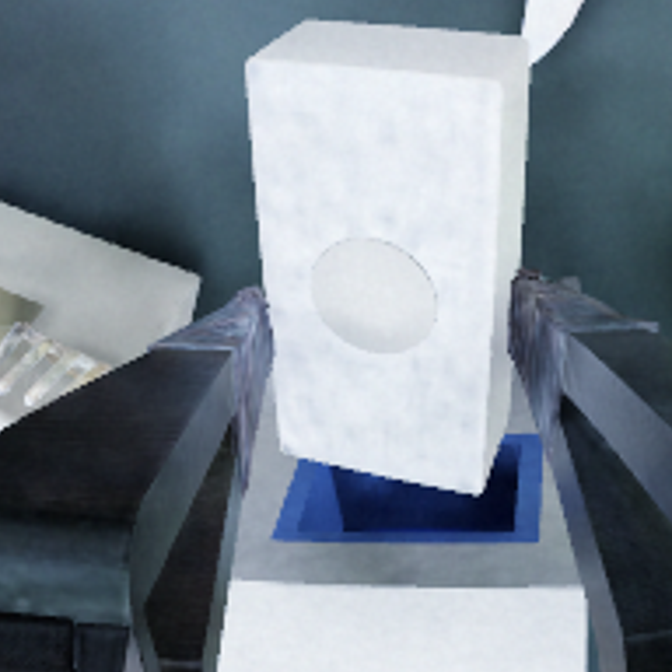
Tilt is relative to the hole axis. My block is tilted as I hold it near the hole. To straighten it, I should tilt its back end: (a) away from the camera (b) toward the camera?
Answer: a

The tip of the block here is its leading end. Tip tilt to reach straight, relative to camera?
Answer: 3° toward the camera.

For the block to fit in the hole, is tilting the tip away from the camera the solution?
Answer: No

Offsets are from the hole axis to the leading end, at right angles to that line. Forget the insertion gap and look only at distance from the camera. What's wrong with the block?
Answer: Too close to the camera.

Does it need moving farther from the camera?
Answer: Yes.

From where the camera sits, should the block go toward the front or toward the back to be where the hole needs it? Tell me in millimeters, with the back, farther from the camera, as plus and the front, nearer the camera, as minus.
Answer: +10 mm

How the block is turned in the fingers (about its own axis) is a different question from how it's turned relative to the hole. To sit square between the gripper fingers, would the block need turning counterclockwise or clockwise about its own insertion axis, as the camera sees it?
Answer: Counterclockwise

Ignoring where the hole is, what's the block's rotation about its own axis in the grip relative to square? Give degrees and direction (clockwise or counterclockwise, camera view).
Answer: 20° clockwise

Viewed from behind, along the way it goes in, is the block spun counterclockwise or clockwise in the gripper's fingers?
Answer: clockwise

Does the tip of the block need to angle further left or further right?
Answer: Further right

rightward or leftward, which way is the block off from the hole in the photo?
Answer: leftward

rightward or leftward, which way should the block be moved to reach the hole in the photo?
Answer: rightward

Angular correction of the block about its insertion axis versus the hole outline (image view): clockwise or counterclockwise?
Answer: counterclockwise

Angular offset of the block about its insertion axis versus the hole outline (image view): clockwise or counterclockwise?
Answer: clockwise
